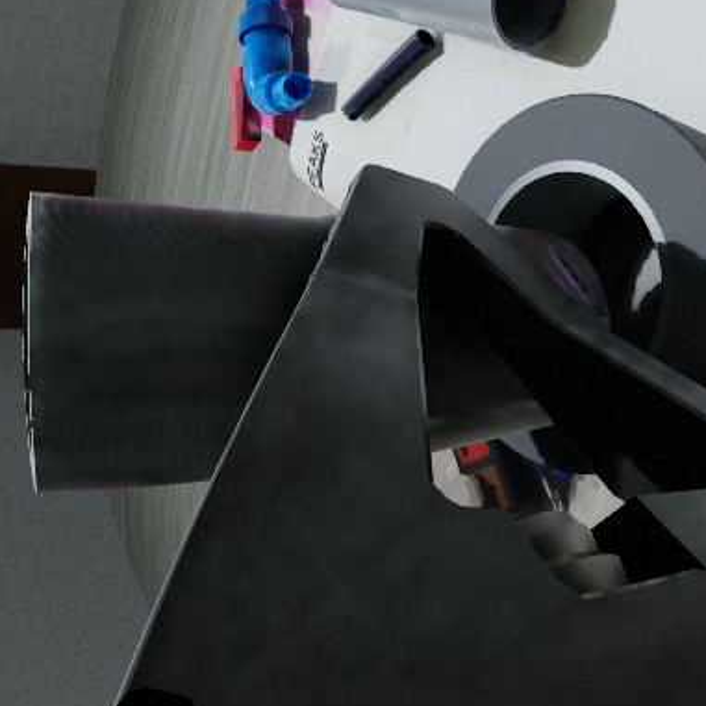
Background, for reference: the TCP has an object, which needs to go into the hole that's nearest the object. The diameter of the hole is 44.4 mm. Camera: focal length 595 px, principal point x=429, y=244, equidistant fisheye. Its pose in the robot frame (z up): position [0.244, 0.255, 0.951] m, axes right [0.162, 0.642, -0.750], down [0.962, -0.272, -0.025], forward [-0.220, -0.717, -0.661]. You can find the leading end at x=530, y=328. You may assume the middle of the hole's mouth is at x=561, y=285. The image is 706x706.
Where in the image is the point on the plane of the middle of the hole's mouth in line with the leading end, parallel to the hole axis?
x=538, y=327

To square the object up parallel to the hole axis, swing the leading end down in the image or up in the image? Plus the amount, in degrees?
up, 2.1 deg

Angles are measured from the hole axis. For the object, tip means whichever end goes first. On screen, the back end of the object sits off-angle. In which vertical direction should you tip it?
Down

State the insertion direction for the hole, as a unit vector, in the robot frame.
[0.00, 0.00, -1.00]

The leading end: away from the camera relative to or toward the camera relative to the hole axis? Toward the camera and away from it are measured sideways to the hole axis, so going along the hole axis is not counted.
away

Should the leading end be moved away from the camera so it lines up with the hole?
no

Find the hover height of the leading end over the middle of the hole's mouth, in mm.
2.5 mm

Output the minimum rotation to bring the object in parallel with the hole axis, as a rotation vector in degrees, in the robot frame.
[-1, 2, 0]

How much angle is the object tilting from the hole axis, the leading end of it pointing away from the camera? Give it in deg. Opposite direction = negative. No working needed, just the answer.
-0.9

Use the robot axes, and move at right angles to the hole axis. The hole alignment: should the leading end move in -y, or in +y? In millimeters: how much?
+y, 7.7 mm

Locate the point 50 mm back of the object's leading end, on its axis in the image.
x=302, y=340

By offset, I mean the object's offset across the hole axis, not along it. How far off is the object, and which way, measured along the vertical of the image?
7.9 mm toward the bottom

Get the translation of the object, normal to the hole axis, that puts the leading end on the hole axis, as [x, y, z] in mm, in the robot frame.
[-6.9, 7.7, 0.0]

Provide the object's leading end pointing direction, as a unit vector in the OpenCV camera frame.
[0.76, 0.06, 0.65]

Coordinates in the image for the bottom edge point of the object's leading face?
x=534, y=426
